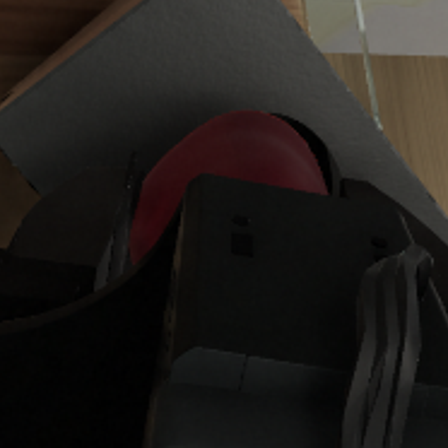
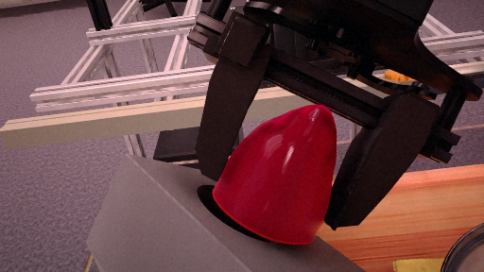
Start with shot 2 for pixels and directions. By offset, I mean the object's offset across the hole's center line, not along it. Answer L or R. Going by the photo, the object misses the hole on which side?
R
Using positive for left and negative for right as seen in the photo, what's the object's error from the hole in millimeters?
-4 mm
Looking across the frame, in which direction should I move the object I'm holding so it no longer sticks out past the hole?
To the left.
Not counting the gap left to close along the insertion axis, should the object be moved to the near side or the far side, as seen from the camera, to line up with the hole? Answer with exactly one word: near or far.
far
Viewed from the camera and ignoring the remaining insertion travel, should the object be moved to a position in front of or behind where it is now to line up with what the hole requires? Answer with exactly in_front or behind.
behind
